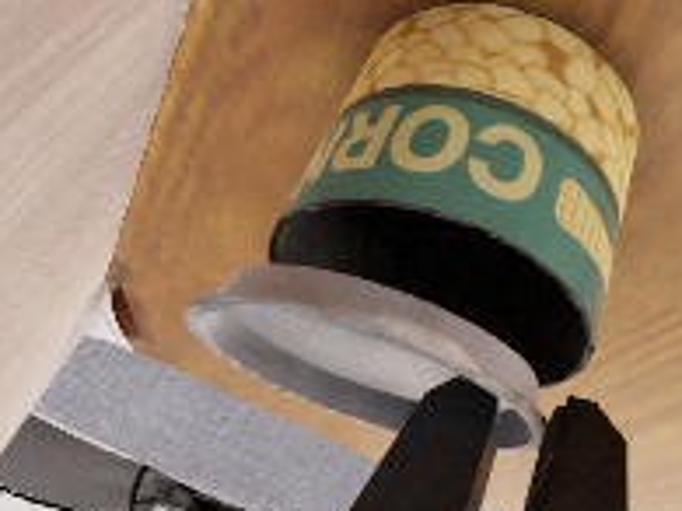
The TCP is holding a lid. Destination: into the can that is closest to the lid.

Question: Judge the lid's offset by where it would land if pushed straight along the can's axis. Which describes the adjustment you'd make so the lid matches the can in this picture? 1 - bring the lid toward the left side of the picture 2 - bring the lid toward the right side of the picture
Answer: 2
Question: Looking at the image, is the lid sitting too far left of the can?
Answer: Yes
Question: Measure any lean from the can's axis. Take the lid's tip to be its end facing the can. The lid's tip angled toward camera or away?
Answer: toward
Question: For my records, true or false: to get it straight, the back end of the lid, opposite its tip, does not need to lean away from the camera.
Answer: True
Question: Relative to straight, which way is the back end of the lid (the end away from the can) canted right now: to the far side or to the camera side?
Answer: Far side
